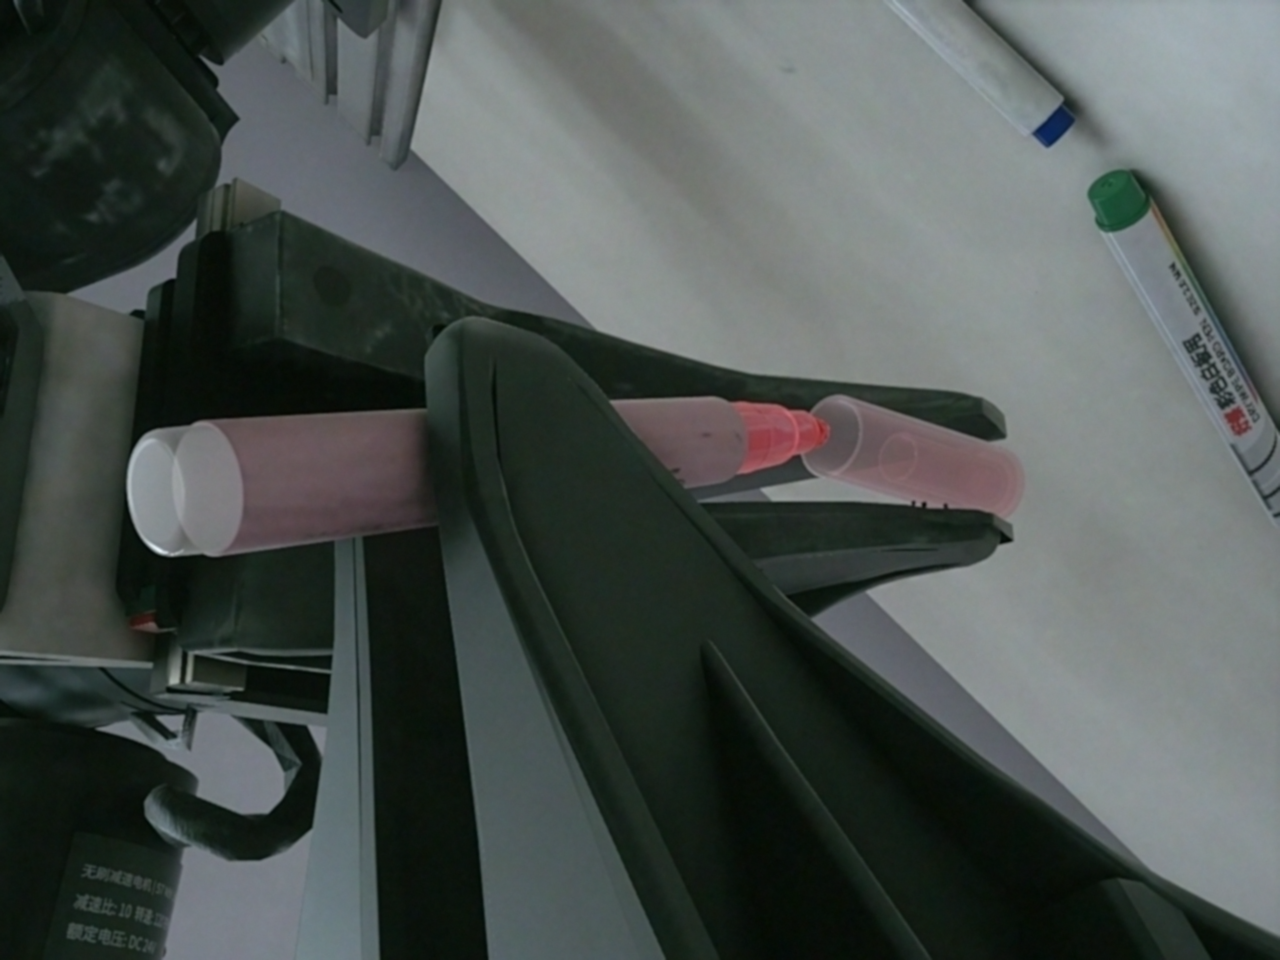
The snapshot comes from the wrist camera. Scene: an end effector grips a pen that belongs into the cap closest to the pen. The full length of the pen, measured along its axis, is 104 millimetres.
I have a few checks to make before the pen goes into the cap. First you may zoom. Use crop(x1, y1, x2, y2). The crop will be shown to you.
crop(660, 270, 900, 510)
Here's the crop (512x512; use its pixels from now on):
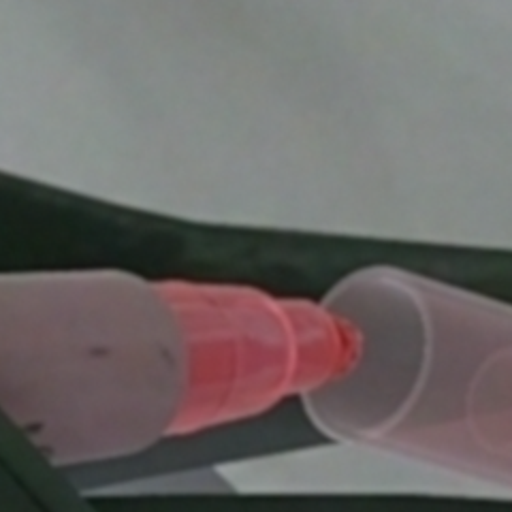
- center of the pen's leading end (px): (352, 344)
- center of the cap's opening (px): (365, 354)
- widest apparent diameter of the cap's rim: 155 px
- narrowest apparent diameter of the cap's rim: 112 px
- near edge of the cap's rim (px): (420, 371)
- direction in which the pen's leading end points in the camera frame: [0.65, -0.08, 0.75]
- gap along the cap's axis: 4 mm
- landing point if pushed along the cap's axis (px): (388, 356)

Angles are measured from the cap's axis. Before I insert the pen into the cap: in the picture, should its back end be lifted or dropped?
Lifted

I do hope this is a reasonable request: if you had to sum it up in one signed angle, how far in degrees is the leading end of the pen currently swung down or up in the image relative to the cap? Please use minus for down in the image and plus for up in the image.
+12°

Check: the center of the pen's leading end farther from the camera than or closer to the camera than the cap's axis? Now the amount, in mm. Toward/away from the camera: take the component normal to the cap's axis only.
closer, 2 mm

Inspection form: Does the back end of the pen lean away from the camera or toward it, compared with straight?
The back end leans 13° toward the camera.

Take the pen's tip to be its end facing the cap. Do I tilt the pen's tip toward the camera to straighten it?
Yes.
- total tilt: 18 degrees
